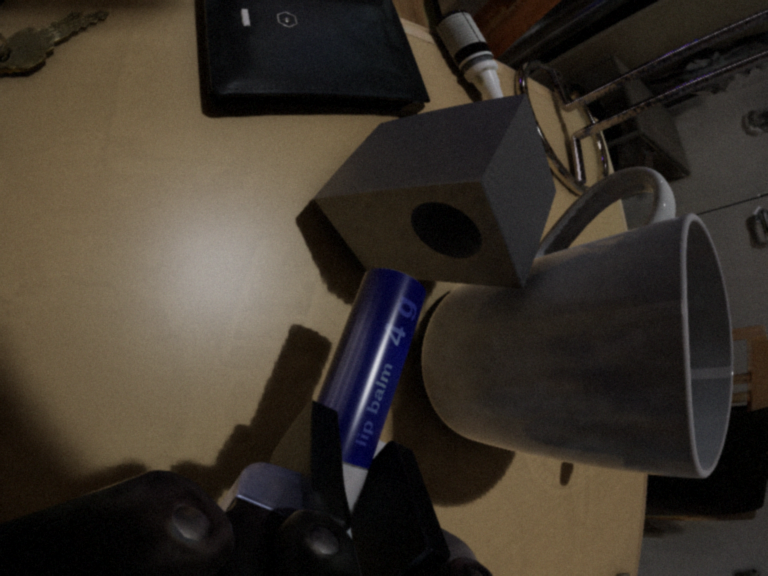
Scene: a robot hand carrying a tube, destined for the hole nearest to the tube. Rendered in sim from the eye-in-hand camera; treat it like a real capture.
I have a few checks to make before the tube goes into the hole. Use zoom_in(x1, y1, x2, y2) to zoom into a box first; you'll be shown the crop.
zoom_in(200, 70, 620, 490)
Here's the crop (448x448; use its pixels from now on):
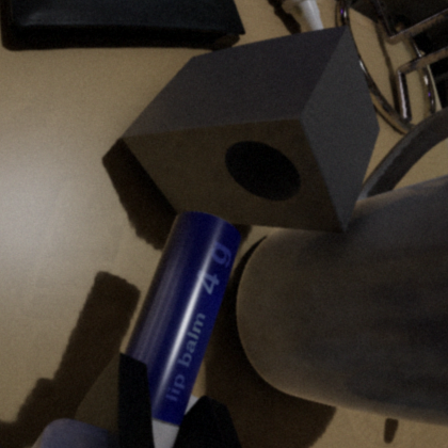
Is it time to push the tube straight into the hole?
Not yet. Tilt the tube's tail end 11 degrees left and 2 degrees towards the camera, pivoting on its leading end. Move the tube 5.2 mm right. Then push it straight in.
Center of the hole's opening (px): (262, 172)
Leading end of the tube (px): (208, 228)
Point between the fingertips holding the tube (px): (150, 406)
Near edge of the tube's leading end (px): (216, 214)
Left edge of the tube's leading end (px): (176, 216)
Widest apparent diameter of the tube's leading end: 68 px
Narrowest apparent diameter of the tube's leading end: 29 px
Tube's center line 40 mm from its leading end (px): (159, 367)
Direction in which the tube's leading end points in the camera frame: [0.31, -0.86, 0.41]
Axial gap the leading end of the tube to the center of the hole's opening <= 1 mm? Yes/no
No
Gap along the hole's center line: 24.7 mm
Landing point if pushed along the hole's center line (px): (245, 167)
